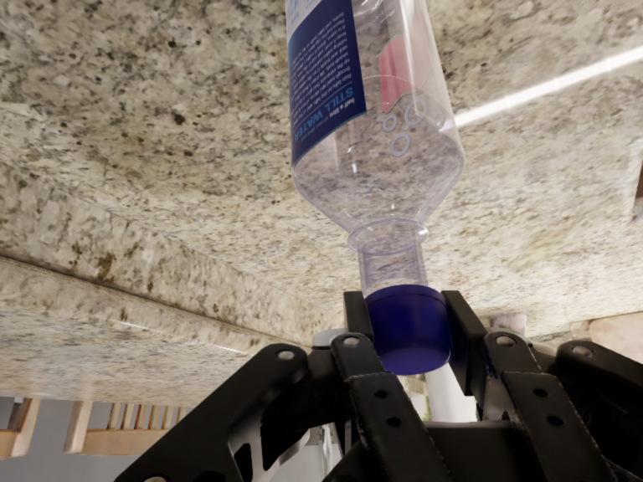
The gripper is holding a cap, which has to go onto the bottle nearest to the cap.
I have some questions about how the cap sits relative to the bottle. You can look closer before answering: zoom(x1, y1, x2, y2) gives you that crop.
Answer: zoom(340, 260, 470, 390)
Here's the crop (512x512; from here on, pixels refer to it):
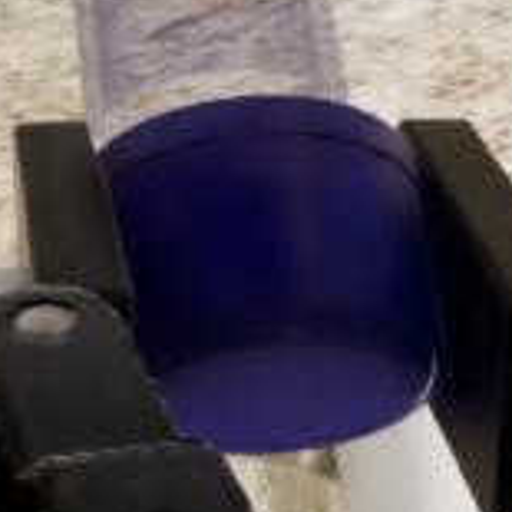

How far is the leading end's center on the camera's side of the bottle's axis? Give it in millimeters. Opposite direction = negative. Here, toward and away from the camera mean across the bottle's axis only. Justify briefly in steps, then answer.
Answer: Leading end at (243, 179), bottle at (216, 111)
Gap along the axis ≈ 6.4 mm
Pushed straight on, it lands at (233, 114)
Its miss has a component of 5.5 px away from the camera
Scale that way ≈ 3.31 px/mm
Offset = 5.5 / 3.31 = 1.7 mm
So: -1.7

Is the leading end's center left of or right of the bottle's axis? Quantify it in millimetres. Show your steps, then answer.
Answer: Leading end at (243, 179), bottle at (216, 111)
Gap along the axis ≈ 6.4 mm
Pushed straight on, it lands at (233, 114)
Its miss has a component of 17.1 px right
Scale that way ≈ 10.54 px/mm
Offset = 17.1 / 10.54 = 1.6 mm
So: right, 1.6 mm

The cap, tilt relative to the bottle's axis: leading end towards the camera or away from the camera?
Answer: away

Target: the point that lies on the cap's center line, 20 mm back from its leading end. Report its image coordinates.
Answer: (271, 381)

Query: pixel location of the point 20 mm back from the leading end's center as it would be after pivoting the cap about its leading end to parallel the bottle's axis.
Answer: (275, 393)
